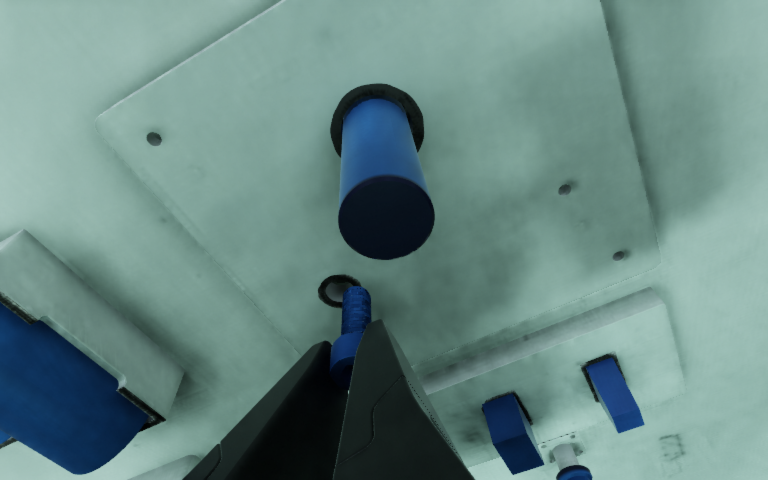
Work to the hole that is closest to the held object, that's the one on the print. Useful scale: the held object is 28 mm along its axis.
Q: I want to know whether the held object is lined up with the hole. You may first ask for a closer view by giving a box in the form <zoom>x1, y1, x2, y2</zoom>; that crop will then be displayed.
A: <zoom>290, 250, 400, 360</zoom>
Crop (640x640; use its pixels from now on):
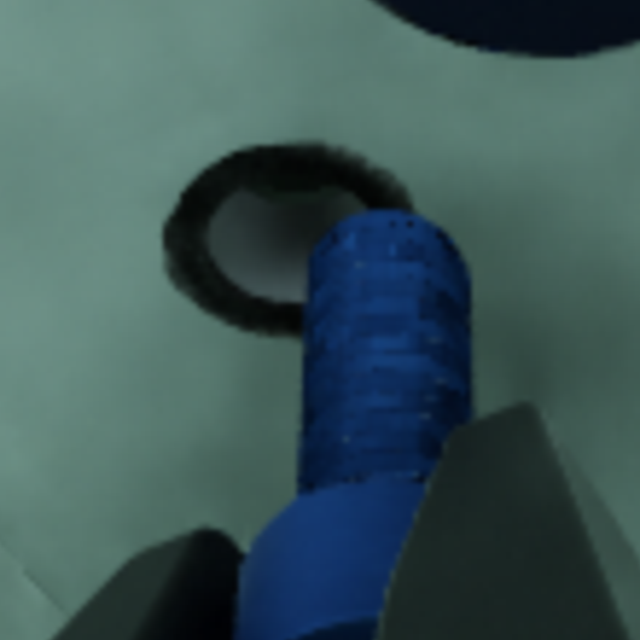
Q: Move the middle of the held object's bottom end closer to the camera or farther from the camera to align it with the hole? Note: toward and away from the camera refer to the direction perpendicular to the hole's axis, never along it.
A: farther
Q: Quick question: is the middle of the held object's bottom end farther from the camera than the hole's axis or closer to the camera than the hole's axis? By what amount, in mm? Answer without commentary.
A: closer, 2.0 mm
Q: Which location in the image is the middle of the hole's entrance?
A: [293, 244]
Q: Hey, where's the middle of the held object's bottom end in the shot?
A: [389, 273]
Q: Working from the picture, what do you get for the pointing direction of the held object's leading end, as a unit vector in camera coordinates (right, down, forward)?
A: [-0.04, -0.55, 0.83]
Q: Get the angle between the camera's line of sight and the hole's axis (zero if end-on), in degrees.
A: 39 degrees
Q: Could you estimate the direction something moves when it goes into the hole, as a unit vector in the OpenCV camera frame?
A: [-0.06, -0.54, 0.84]
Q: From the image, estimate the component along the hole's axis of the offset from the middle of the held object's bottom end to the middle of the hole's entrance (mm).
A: 4.6 mm
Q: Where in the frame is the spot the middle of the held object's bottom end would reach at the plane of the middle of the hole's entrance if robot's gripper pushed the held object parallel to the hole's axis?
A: [388, 213]
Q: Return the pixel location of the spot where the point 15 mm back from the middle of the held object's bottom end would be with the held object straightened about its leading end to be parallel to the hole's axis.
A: [391, 493]
